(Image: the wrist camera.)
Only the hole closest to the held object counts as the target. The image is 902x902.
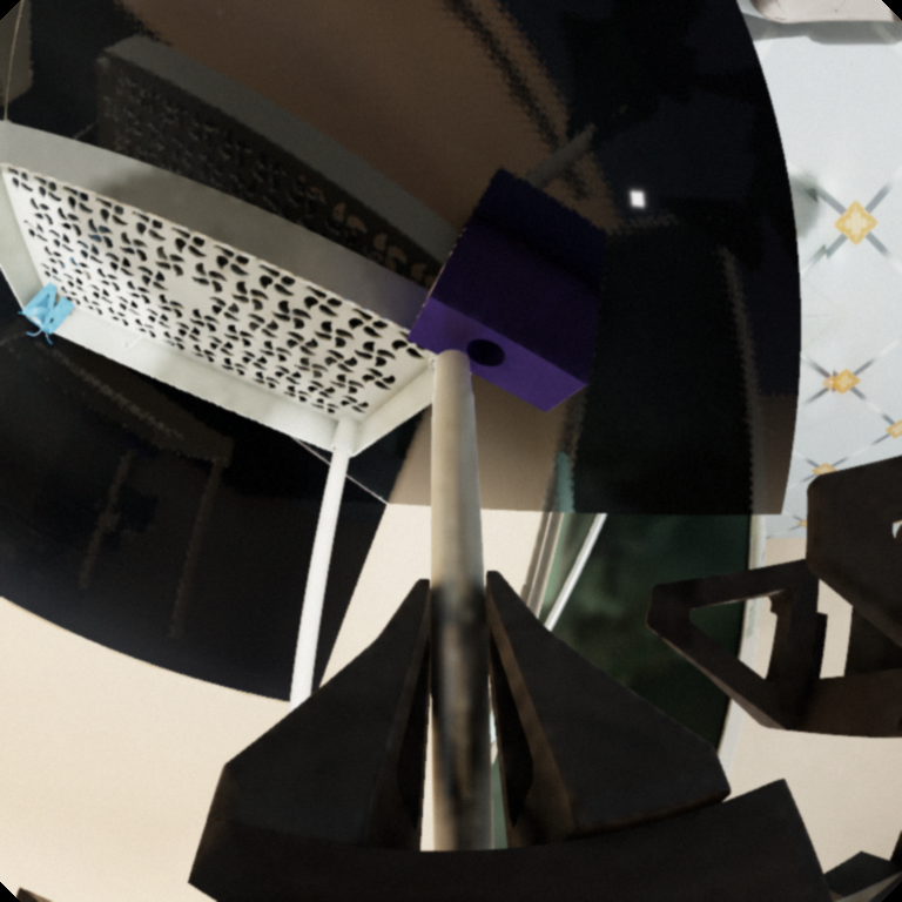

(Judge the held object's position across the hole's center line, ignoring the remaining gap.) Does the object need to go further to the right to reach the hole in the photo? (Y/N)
Y
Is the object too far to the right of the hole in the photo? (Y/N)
N
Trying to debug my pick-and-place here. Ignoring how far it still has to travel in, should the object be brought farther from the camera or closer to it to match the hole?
Farther
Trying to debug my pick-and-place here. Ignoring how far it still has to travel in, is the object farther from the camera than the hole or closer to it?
Closer
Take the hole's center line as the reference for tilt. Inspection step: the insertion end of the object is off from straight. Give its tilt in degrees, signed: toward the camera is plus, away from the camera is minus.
-8°
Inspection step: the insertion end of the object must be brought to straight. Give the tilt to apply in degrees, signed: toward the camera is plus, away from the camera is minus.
8°
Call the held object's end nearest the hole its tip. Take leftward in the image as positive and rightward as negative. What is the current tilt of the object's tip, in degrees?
17°
